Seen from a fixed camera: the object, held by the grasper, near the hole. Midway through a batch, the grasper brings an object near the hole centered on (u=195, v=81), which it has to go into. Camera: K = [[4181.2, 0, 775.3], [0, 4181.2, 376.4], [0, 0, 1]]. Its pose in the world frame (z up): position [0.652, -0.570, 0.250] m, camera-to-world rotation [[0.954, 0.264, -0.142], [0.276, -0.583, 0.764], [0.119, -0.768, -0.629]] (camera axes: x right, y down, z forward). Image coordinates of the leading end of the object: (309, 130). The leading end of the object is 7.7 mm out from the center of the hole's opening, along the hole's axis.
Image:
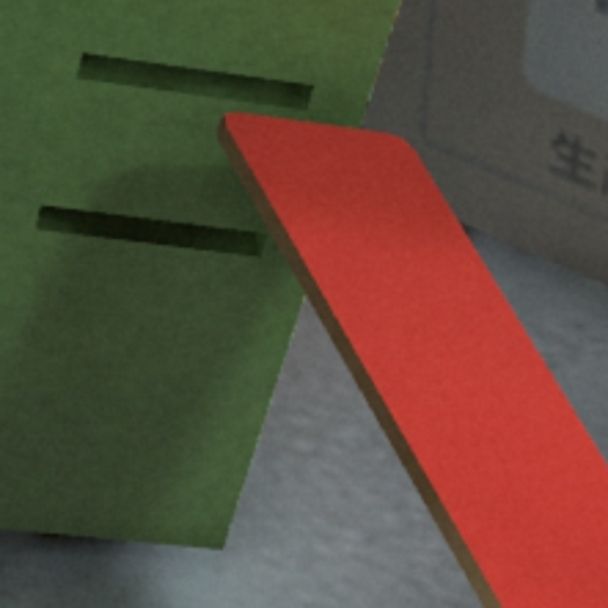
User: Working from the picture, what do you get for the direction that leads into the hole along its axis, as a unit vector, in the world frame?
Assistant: [-0.48, 0.88, 0.00]
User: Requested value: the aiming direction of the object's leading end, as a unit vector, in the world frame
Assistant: [-0.68, 0.72, 0.09]
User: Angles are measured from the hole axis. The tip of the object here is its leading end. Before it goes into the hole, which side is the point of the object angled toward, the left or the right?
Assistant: It's angled toward the left.
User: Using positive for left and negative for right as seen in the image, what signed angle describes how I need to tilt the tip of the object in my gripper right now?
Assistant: -13°
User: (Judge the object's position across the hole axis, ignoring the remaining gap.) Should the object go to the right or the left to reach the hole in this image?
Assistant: The left
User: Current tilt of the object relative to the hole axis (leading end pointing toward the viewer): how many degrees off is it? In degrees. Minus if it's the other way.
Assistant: 8
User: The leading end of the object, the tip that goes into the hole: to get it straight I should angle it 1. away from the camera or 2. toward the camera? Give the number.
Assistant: 1
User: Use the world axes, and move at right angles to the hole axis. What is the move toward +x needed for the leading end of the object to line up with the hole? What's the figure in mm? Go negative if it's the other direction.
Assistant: -7
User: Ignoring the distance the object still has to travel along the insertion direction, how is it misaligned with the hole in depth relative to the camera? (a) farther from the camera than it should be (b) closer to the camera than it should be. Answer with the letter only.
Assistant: a
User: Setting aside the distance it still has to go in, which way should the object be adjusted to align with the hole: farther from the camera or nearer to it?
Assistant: Nearer
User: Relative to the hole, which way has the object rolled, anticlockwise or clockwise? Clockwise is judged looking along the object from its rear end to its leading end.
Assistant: Clockwise
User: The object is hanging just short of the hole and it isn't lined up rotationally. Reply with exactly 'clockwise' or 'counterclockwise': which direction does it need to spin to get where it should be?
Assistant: counterclockwise
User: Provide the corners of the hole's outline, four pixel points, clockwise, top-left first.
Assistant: (82, 52), (314, 85), (306, 110), (75, 78)
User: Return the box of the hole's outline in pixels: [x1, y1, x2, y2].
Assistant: [75, 52, 314, 110]
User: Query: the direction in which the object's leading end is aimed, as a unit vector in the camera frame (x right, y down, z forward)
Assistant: [-0.44, -0.67, 0.60]
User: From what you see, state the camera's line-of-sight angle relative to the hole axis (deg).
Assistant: 36 degrees
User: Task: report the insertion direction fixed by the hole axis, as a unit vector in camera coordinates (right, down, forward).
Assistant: [-0.22, -0.64, 0.74]
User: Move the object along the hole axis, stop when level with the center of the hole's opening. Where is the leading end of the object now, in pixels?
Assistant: (296, 75)
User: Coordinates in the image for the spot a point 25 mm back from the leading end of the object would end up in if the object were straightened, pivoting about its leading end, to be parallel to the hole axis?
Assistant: (351, 319)
